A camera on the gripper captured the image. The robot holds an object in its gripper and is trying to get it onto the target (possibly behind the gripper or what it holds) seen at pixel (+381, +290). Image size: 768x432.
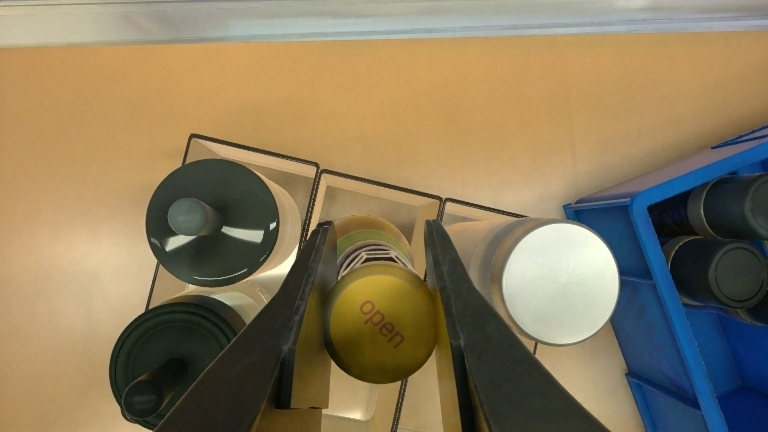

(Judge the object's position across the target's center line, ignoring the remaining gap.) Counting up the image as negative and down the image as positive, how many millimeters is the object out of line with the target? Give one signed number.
+5.6 mm

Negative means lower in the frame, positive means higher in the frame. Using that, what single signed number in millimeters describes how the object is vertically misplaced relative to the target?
-5.6 mm

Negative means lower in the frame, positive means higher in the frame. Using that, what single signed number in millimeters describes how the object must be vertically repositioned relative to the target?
+5.6 mm

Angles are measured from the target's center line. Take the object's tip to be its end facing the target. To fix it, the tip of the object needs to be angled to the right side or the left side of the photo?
It needs to be angled to the left side.

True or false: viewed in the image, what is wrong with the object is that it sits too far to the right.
False
